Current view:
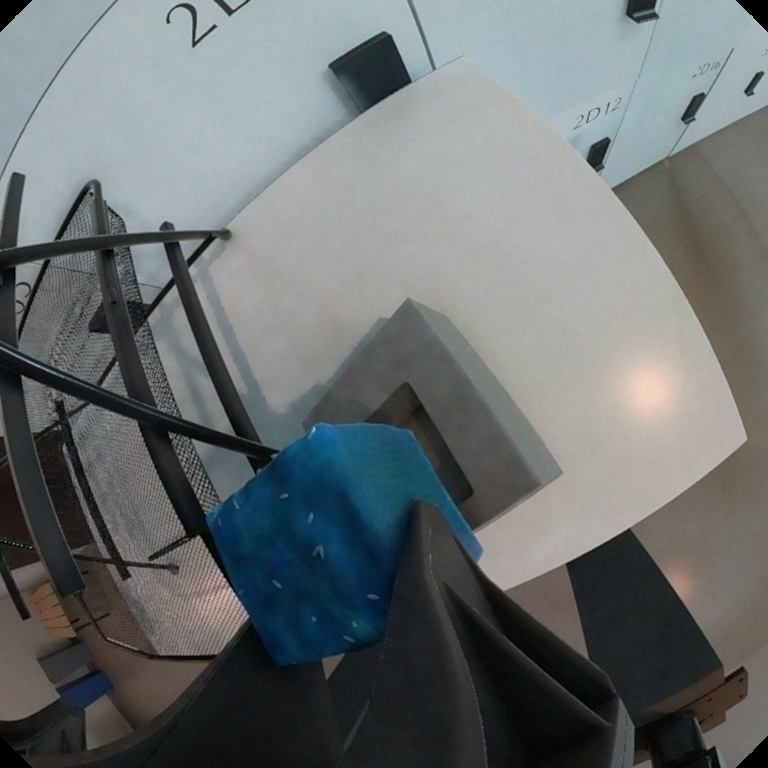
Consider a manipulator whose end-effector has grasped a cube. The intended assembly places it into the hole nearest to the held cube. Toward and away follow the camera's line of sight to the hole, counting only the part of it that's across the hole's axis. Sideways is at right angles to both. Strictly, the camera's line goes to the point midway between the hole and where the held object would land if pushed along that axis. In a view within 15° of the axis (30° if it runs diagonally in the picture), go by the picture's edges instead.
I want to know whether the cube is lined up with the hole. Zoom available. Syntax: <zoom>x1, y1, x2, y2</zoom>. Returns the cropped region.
<zoom>150, 330, 570, 750</zoom>
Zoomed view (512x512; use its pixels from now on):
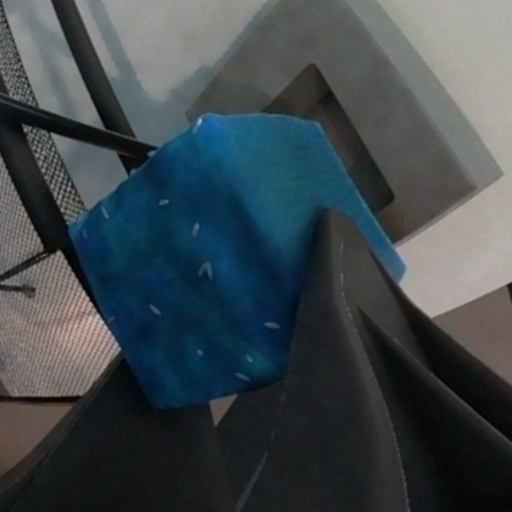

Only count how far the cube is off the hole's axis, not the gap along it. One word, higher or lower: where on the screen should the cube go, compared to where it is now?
higher

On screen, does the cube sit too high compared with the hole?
No

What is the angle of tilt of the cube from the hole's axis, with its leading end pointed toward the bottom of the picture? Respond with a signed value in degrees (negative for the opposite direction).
-3.2

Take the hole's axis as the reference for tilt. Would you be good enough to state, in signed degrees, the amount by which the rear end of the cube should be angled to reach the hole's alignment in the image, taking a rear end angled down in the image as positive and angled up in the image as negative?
-3.2°

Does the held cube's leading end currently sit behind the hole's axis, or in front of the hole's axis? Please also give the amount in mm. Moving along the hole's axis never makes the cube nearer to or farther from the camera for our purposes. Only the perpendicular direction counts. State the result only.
In front, 6 mm

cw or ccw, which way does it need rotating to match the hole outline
ccw

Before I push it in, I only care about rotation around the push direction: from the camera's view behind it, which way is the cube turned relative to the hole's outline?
Clockwise

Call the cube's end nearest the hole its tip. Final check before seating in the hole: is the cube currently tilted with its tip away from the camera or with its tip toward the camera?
It is tilted with its tip 13.6° away from the camera.

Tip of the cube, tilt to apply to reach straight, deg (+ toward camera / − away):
13.6°

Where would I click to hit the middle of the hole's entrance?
[295, 173]

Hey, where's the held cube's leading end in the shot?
[288, 237]

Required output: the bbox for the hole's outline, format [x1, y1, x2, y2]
[220, 59, 398, 275]

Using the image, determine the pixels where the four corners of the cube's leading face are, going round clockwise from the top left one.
[191, 202], [315, 115], [410, 271], [263, 338]

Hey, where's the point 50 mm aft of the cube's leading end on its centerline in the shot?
[194, 276]

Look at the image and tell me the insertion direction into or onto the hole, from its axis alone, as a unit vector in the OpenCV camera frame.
[0.65, 0.12, 0.75]

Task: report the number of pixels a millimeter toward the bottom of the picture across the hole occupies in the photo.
2.6

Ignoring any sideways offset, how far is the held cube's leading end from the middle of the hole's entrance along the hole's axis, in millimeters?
18 mm

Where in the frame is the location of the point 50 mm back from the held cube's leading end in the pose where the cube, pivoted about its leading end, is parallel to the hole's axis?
[161, 266]

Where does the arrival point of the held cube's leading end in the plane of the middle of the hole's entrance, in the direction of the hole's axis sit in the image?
[319, 228]
